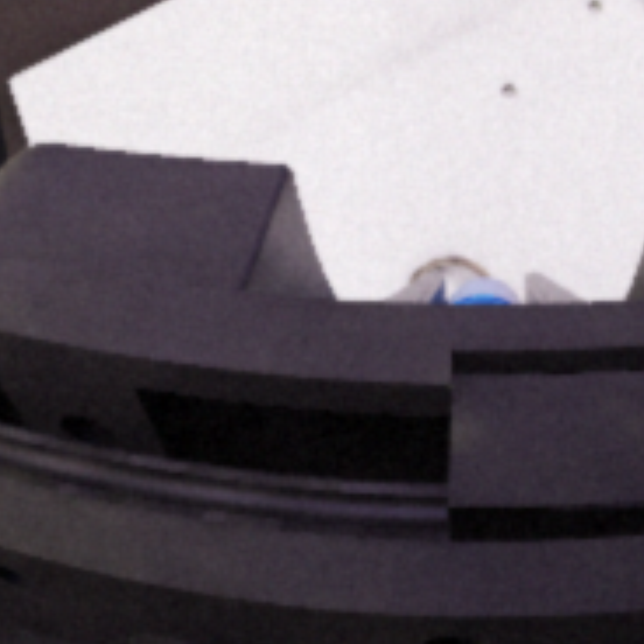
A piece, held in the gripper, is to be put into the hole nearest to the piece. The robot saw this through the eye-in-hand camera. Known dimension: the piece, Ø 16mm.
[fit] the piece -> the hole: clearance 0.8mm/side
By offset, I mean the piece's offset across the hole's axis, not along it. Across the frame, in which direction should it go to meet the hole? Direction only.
left

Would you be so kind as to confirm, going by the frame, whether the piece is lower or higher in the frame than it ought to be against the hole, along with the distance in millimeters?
Lower, 2.3 mm
